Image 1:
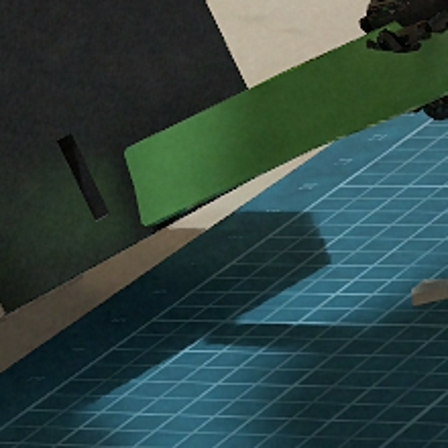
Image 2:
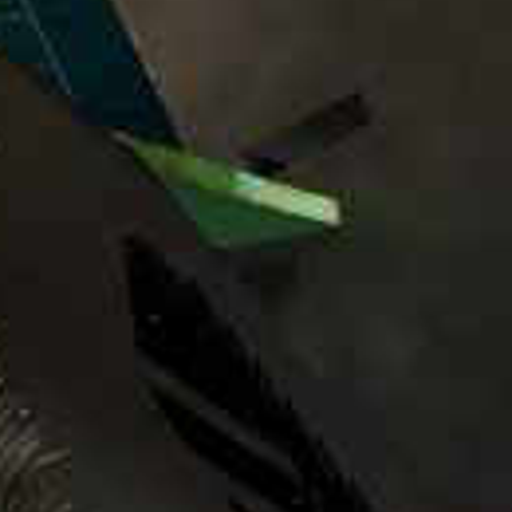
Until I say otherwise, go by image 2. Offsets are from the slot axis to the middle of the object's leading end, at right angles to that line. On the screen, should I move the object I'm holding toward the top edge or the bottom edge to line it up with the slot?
top
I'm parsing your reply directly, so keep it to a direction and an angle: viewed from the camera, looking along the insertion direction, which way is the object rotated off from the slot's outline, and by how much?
clockwise 15°
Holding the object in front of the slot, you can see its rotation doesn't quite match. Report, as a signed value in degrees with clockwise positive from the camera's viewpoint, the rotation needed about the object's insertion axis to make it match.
-15 degrees
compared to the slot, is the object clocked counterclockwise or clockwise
clockwise
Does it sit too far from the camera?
No.
